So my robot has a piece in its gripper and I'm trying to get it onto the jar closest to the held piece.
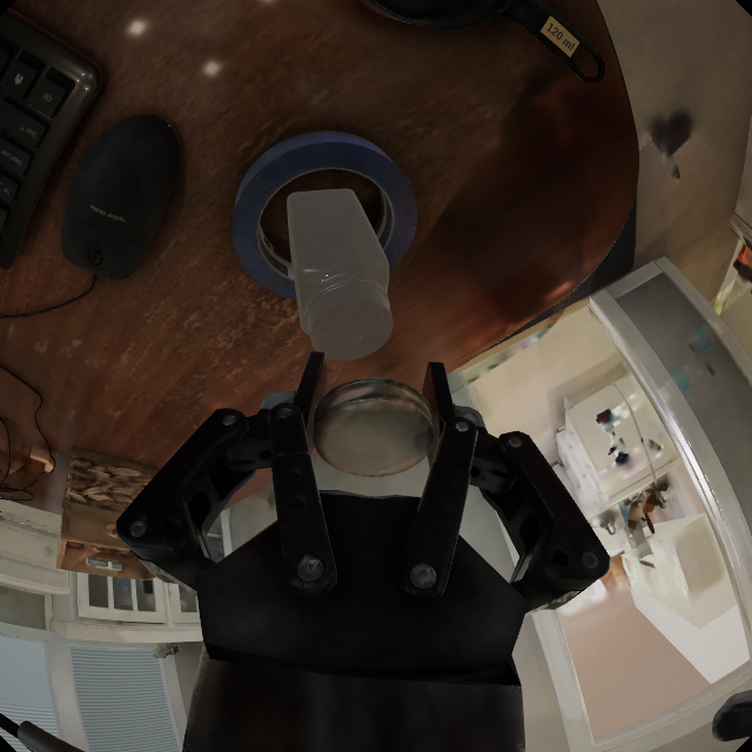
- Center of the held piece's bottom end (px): (373, 422)
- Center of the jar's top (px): (352, 332)
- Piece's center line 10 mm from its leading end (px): (373, 442)
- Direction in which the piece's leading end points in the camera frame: [0.00, -0.63, 0.77]
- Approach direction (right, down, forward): [-0.24, -0.78, 0.57]
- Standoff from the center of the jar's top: 39.3 mm
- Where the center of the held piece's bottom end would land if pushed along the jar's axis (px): (352, 346)
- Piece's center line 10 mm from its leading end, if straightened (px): (379, 445)

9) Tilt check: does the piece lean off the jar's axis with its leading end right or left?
Right

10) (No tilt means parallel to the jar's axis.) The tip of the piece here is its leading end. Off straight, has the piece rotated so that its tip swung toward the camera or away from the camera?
Away from the camera

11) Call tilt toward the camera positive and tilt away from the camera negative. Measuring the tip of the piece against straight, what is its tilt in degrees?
-16°

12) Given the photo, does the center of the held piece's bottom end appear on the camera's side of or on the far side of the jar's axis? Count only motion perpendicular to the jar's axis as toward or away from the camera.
Far side

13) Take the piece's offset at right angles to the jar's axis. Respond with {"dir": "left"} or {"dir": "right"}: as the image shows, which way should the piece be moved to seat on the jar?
{"dir": "right"}

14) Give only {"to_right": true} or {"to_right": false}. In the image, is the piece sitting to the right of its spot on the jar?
{"to_right": false}
